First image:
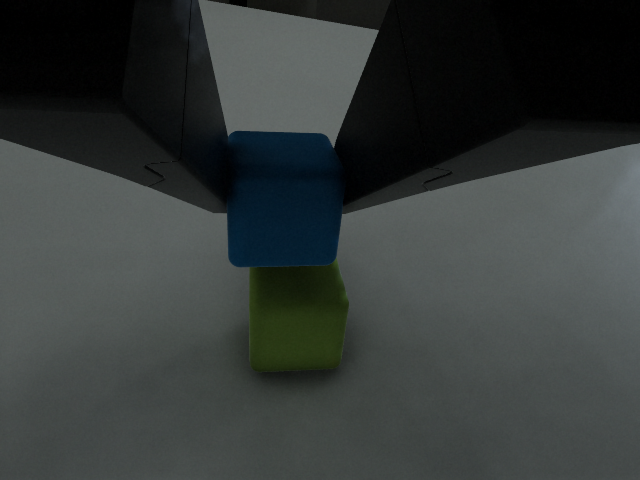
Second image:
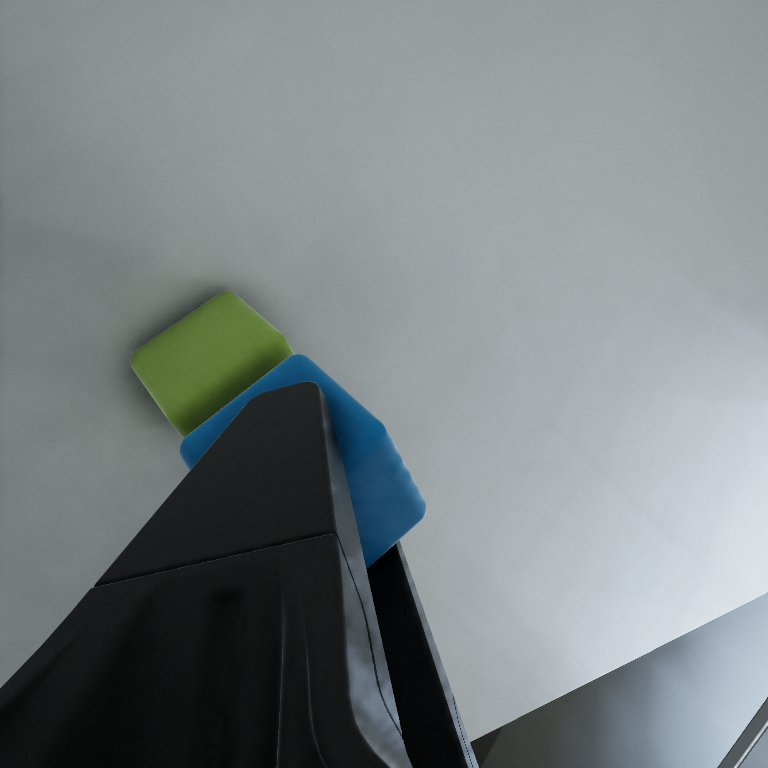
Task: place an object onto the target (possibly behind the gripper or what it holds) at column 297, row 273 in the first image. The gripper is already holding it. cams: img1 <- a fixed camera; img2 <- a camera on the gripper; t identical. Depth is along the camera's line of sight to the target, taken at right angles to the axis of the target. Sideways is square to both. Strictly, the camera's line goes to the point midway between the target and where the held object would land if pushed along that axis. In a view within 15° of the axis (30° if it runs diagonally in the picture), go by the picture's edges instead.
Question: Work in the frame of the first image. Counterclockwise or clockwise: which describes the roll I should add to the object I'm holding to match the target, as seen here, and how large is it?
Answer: Clockwise, 2°.

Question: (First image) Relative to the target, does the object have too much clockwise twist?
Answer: No.

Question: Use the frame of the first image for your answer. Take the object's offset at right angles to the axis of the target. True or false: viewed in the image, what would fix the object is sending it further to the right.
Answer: True

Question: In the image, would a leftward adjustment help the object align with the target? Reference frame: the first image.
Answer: No

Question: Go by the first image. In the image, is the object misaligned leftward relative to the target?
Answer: Yes

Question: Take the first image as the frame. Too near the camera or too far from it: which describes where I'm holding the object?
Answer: Too near the camera.

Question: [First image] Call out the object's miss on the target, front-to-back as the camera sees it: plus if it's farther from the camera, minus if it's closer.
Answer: -1.6 mm
